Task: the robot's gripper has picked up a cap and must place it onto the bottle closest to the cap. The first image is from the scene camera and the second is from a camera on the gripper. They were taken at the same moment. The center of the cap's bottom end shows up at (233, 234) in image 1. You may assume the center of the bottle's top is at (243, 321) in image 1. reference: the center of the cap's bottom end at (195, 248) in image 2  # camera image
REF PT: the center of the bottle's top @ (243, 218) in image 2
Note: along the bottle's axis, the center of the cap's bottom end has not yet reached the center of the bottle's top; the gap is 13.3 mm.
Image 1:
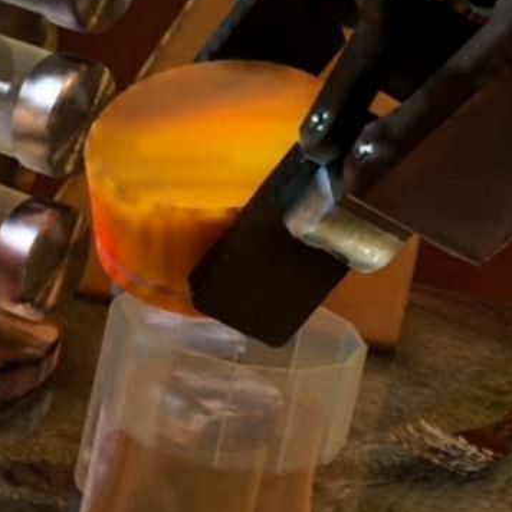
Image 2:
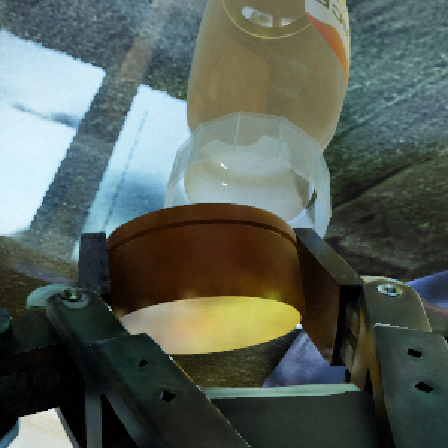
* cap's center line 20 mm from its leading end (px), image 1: (224, 147)
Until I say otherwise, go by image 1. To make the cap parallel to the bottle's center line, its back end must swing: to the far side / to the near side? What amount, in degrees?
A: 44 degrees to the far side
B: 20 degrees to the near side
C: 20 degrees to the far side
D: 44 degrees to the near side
C
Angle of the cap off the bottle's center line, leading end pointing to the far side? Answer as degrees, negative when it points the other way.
20
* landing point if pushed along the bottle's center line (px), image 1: (220, 298)
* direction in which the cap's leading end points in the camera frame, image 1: [0.03, 0.81, 0.59]
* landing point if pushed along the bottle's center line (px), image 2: (202, 217)
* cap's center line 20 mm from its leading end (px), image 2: (203, 315)
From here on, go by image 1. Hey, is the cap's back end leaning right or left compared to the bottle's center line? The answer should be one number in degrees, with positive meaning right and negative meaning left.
-14
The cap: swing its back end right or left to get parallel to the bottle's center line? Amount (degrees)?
right, 14 degrees
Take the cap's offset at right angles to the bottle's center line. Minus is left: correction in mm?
5.3 mm
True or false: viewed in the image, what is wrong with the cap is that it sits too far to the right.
False
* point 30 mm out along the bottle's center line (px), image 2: (233, 294)
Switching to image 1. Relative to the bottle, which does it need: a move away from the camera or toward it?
toward
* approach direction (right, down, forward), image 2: [0.24, -0.65, 0.72]
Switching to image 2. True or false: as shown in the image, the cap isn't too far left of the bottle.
False
